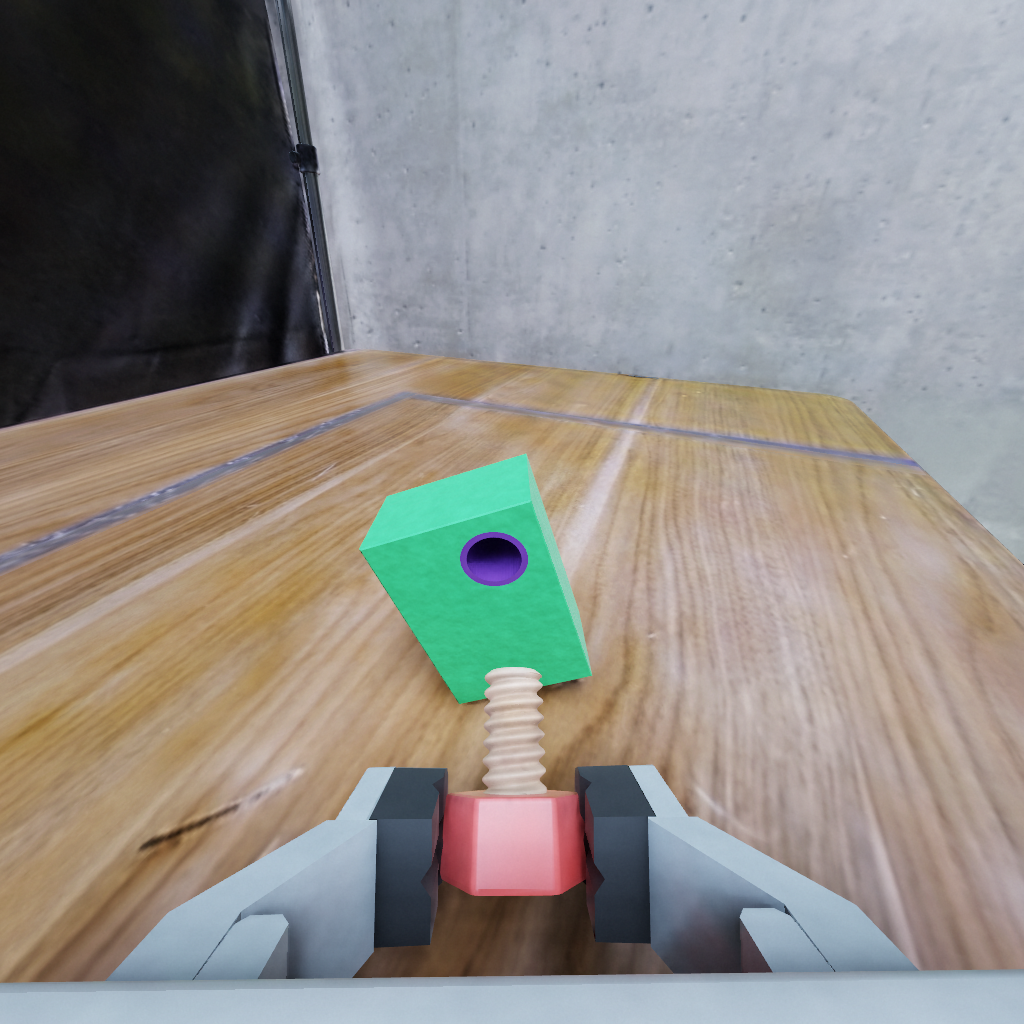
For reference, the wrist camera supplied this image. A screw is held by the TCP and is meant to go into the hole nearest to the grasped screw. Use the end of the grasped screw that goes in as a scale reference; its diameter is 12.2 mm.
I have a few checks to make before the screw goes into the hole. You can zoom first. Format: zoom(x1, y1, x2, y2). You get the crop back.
zoom(280, 350, 800, 870)
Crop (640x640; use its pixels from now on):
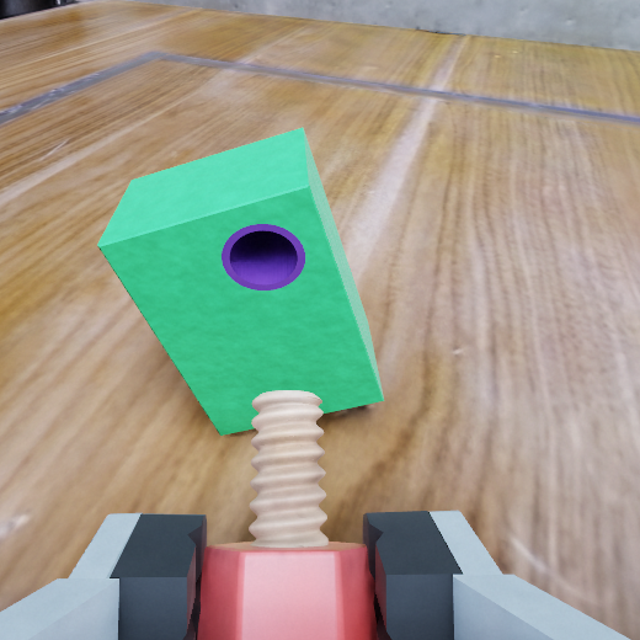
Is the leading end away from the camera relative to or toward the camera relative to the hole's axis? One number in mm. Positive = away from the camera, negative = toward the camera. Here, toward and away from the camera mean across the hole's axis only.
7.8
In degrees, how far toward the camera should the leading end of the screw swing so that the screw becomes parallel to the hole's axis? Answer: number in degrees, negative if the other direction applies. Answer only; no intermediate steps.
-27
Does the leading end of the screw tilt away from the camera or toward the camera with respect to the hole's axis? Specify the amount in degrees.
Toward, 27°
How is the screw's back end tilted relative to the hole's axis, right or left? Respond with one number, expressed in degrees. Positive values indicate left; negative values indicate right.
0
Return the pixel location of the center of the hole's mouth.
(263, 258)
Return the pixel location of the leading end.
(287, 395)
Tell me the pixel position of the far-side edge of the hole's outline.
(263, 284)
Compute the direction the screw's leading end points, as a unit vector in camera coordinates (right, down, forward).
[0.00, -0.85, 0.53]
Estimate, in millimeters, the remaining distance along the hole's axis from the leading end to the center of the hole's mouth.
28.6 mm
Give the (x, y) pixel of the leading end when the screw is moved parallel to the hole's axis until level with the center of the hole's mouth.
(285, 286)
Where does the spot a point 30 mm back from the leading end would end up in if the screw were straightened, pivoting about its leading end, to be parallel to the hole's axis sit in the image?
(290, 603)
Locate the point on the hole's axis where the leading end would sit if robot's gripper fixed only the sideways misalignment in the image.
(258, 364)
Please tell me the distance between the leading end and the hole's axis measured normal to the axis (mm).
9.3 mm
